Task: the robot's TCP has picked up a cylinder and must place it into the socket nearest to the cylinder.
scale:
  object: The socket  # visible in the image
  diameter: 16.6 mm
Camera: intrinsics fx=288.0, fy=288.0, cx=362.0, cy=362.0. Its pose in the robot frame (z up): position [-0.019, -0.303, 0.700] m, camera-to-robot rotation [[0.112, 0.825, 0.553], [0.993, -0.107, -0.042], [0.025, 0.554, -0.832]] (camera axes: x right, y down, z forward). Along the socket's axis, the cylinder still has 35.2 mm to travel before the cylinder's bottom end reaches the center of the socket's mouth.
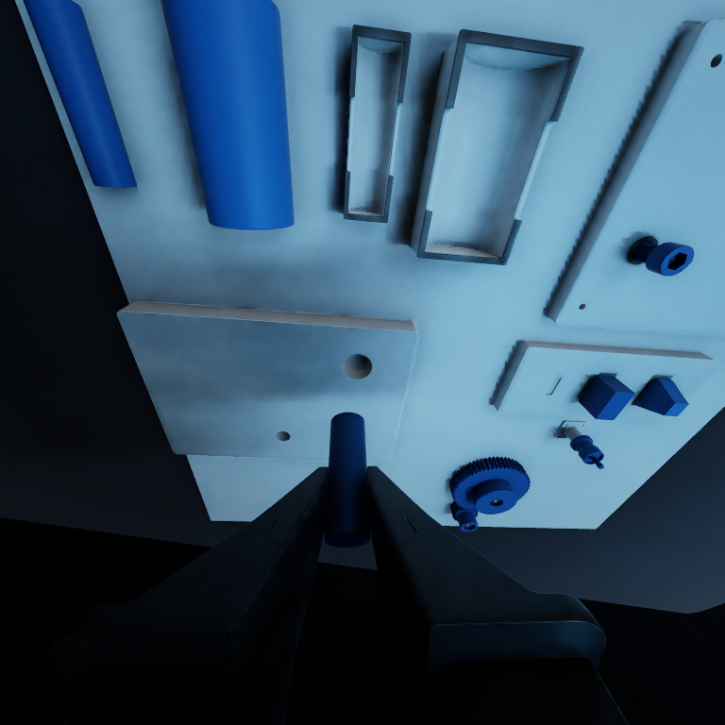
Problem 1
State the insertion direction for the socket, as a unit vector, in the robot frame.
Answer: [0.00, 0.00, -1.00]
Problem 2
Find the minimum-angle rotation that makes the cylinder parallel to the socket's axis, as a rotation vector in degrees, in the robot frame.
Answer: [0, -10, 0]
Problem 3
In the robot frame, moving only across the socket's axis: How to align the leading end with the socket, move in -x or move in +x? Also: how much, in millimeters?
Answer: -x, 6 mm
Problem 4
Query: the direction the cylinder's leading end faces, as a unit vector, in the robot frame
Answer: [-0.17, 0.01, -0.99]
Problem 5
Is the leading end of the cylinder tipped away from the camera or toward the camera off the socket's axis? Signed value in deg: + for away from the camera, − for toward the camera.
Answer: -10
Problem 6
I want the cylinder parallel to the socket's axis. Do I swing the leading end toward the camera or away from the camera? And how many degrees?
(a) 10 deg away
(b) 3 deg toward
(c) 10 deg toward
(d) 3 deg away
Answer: a
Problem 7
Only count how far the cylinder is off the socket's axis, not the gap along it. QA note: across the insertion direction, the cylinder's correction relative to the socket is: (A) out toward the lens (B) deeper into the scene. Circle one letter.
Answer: A
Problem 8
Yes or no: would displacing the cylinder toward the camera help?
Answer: Yes
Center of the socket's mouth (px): (356, 367)
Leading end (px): (347, 421)
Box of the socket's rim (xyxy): [341, 354, 372, 379]
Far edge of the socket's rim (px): (356, 379)
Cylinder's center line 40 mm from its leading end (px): (347, 513)
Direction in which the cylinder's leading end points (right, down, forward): [-0.04, -0.69, 0.73]
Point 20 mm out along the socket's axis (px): (357, 390)
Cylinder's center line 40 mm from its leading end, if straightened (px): (345, 504)
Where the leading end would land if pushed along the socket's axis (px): (348, 376)
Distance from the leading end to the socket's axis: 8 mm
